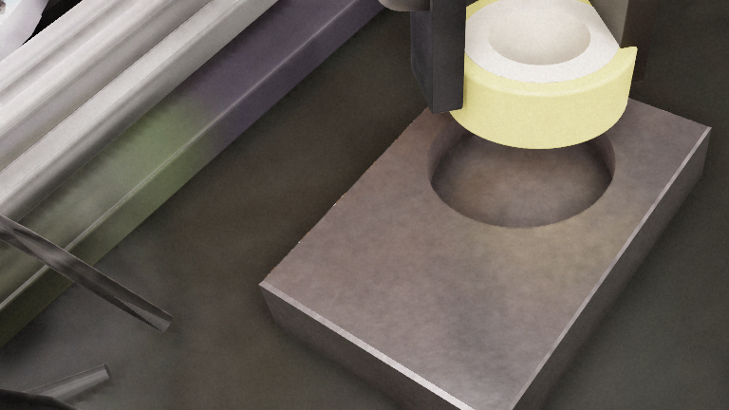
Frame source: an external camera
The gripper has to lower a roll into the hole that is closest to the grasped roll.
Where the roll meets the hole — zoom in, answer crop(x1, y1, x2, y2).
crop(319, 0, 729, 410)
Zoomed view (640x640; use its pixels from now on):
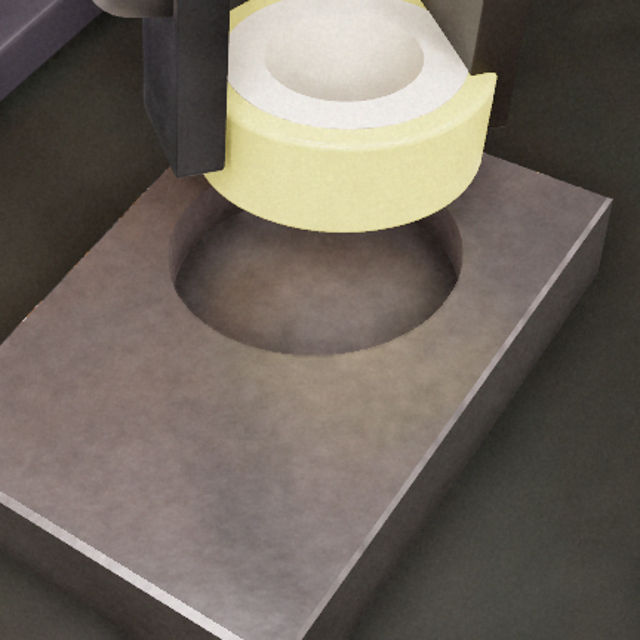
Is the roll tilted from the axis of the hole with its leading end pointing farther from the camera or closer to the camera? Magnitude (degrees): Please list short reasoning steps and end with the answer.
Leading end at [335, 145]
10 mm back along its center line: [338, 93]
If it were straight, that would be at [334, 95]
The difference has a component of 2.4 px farther from the camera
At about 4.54 px/mm, that's 2.4 / 4.54 = 0.5 mm
Its top leans asin(0.5 / 10) = 3° that way, so its leading end points closer to the camera
Answer: closer, 3°
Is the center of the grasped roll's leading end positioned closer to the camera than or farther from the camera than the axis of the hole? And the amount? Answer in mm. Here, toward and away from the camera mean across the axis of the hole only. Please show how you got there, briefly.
Leading end at [335, 145], hole at [312, 249]
Gap along the axis ≈ 12.8 mm
Pushed straight in, it lands at [336, 203]
Its miss has a component of 45.0 px farther from the camera
Scale that way ≈ 4.62 px/mm
Offset = 45.0 / 4.62 = 9.7 mm
Answer: farther, 9.7 mm
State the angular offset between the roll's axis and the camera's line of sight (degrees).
50°
